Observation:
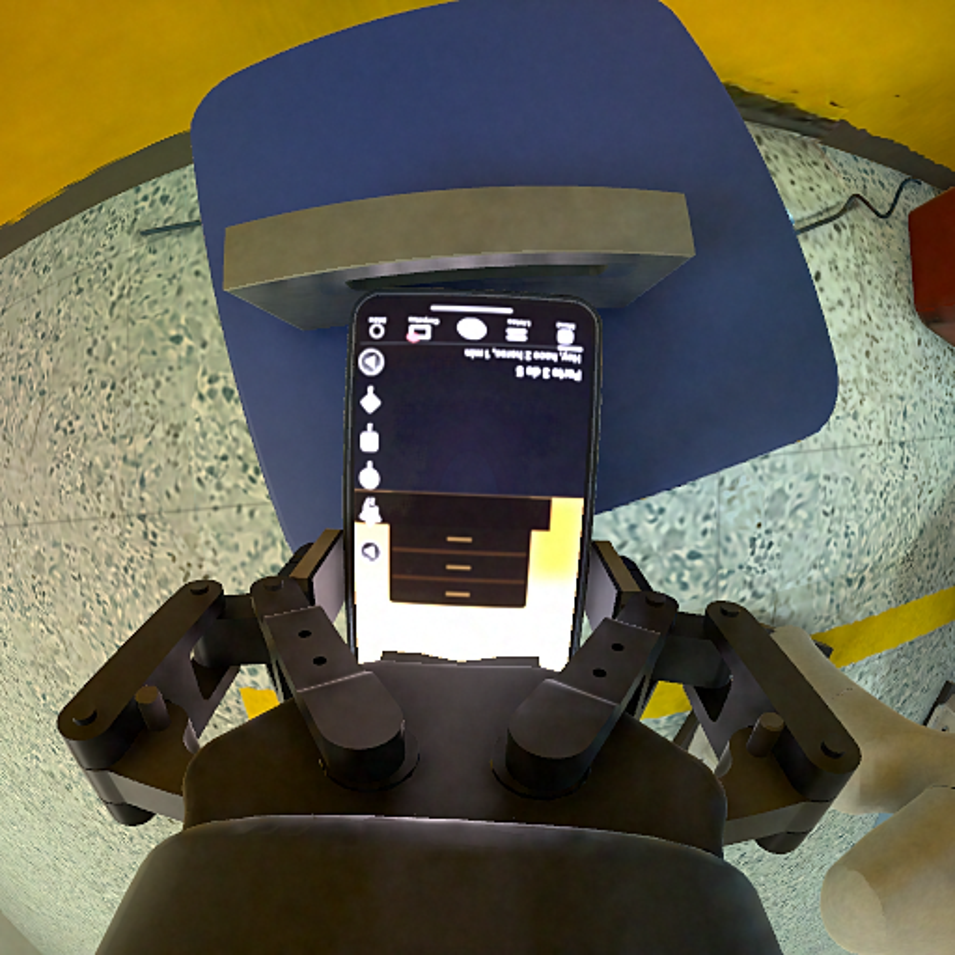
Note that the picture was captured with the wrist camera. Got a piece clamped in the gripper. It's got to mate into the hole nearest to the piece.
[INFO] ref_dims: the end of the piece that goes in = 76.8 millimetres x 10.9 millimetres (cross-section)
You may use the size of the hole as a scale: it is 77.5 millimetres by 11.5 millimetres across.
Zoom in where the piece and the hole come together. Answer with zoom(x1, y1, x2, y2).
zoom(180, 230, 710, 760)
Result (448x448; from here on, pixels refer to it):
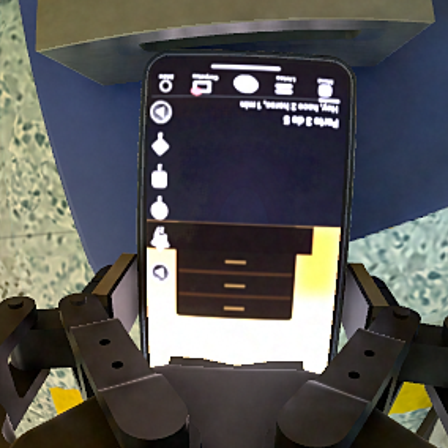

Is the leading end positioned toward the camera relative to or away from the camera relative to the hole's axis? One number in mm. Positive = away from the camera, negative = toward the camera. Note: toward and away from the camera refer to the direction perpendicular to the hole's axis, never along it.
5.6

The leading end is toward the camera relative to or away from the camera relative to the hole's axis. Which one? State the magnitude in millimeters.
Away, 5.6 mm

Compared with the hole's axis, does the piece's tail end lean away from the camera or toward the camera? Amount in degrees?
0 degrees

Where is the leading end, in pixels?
[250, 52]

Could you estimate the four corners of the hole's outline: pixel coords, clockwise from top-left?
[137, 43], [363, 29], [354, 39], [145, 52]

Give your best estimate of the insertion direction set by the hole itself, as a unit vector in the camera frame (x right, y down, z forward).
[-0.07, -0.99, -0.12]

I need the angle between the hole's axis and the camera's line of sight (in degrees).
72 degrees

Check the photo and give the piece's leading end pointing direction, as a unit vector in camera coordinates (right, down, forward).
[0.04, -0.99, -0.12]

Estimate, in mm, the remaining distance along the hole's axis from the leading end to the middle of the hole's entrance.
4.1 mm

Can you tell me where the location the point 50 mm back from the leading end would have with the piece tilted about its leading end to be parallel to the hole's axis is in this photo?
[260, 190]

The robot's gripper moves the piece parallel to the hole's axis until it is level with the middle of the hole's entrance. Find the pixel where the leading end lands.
[250, 42]
